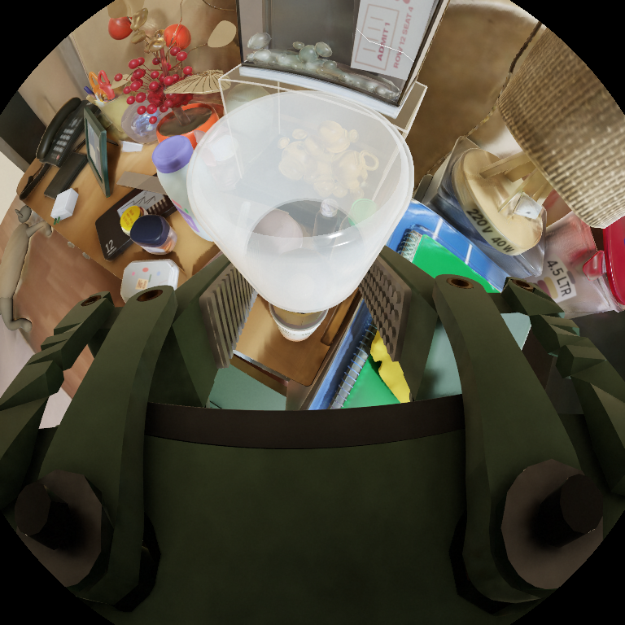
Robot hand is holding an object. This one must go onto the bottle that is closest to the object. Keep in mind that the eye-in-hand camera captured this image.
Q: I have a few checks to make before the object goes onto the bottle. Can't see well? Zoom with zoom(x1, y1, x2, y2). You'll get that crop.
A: zoom(200, 90, 490, 380)
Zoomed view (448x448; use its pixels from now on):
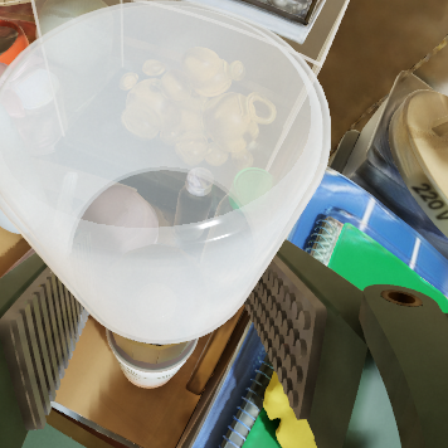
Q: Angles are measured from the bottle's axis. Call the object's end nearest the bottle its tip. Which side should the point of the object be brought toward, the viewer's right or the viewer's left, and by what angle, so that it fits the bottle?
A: The viewer's left, 4°
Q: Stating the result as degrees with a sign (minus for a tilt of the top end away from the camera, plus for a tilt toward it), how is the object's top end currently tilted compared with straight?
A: +2°
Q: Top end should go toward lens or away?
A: away
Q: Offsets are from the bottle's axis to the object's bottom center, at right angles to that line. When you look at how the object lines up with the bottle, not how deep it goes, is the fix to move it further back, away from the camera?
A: Yes
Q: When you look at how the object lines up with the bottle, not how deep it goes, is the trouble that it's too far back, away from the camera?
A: No
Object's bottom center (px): (162, 247)
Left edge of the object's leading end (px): (69, 240)
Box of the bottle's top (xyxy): [102, 244, 210, 348]
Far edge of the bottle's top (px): (163, 244)
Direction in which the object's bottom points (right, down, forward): [0.00, 0.14, 0.99]
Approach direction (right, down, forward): [-0.08, 0.17, 0.98]
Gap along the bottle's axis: 50 mm
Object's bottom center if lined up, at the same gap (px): (164, 235)
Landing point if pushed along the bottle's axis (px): (155, 303)
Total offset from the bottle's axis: 3 mm
